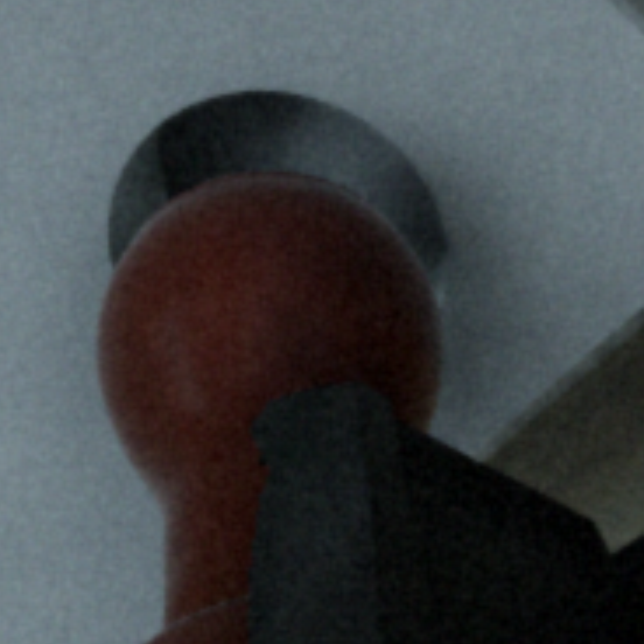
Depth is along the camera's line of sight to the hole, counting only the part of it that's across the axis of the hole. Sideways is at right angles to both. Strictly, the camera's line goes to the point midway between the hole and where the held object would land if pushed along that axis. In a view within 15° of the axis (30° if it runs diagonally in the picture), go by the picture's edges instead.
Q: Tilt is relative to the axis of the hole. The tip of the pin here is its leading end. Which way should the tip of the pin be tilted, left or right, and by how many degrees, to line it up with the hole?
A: Right, 18 degrees
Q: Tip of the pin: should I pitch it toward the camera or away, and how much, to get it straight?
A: Away, 8°
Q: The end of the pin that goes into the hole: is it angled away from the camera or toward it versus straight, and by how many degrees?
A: Toward the camera, 8°
